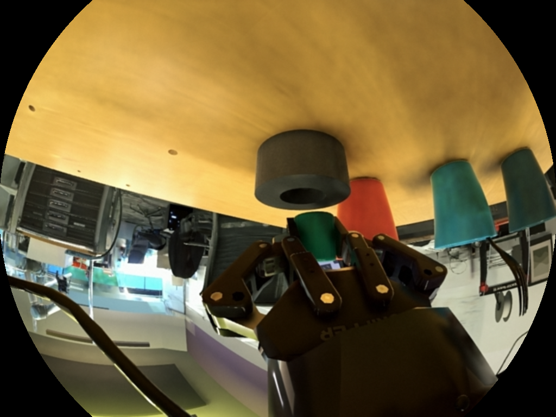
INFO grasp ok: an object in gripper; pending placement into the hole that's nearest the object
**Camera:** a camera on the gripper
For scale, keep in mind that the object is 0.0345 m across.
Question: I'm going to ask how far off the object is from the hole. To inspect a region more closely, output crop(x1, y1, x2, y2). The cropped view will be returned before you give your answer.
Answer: crop(240, 170, 350, 280)
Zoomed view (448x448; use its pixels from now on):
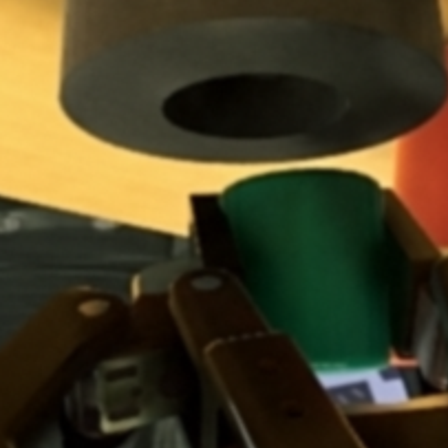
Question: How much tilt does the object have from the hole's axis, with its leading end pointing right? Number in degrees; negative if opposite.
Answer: -1
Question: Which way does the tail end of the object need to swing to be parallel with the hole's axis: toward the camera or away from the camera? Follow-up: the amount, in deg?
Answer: away, 1°
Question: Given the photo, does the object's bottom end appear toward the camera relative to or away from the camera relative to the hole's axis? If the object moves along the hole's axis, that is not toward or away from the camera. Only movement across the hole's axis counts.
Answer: away
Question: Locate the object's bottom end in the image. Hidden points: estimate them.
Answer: [299, 189]
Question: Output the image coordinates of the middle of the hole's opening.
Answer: [255, 110]
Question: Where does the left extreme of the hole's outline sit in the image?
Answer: [161, 113]
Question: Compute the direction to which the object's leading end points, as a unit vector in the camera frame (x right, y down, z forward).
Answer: [-0.01, -0.95, 0.31]
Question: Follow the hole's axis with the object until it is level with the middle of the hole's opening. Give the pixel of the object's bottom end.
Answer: [297, 130]
